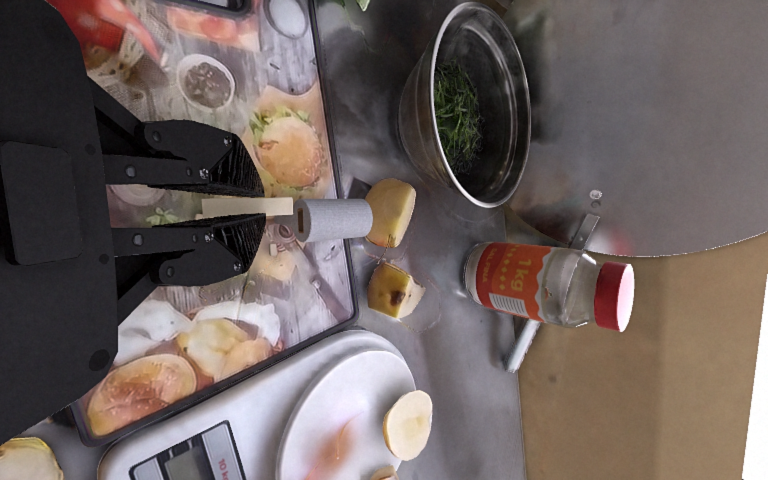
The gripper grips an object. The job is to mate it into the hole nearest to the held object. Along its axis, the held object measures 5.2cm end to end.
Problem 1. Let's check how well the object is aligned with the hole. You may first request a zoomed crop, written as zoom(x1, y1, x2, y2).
zoom(230, 150, 330, 250)
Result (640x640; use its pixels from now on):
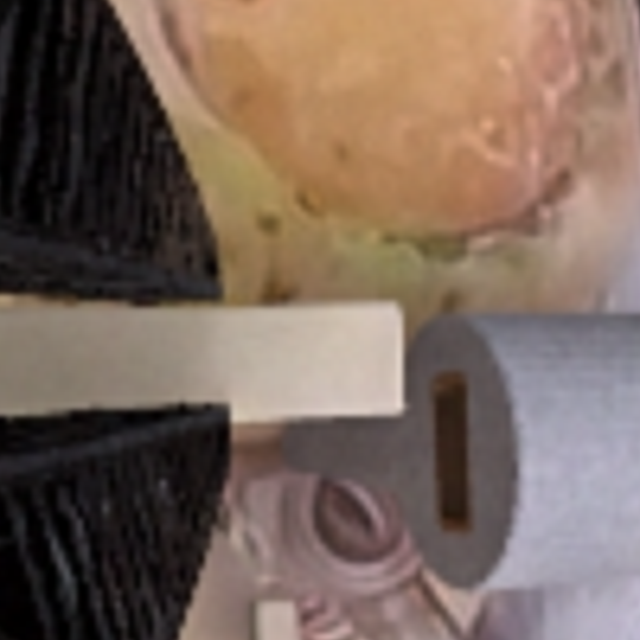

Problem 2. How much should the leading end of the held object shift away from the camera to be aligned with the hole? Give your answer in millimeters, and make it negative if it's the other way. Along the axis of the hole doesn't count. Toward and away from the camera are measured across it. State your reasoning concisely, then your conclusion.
Leading end at (403, 357), hole at (451, 453)
Gap along the axis ≈ 6.1 mm
Pushed straight in, it lands at (458, 356)
Its miss has a component of 12.1 px nearer to the camera
Scale that way ≈ 4.32 px/mm
Offset = 12.1 / 4.32 = 2.8 mm
Answer: +2.8

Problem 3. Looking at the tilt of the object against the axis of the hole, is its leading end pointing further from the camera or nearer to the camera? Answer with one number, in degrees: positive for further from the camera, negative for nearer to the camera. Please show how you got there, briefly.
If it were straight, the object would be seen about 65° from end-on
It's seen about 82° from end-on
Its tail end leans 82 - 65 = 17° further from the camera, so its leading end points nearer to the camera
Answer: -17

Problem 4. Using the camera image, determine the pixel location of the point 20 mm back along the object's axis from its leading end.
(194, 362)

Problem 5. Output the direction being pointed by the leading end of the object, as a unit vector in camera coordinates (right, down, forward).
[0.91, -0.07, 0.40]

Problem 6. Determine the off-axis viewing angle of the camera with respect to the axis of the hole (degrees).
64

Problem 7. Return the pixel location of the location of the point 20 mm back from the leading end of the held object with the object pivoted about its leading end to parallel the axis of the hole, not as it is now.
(206, 360)
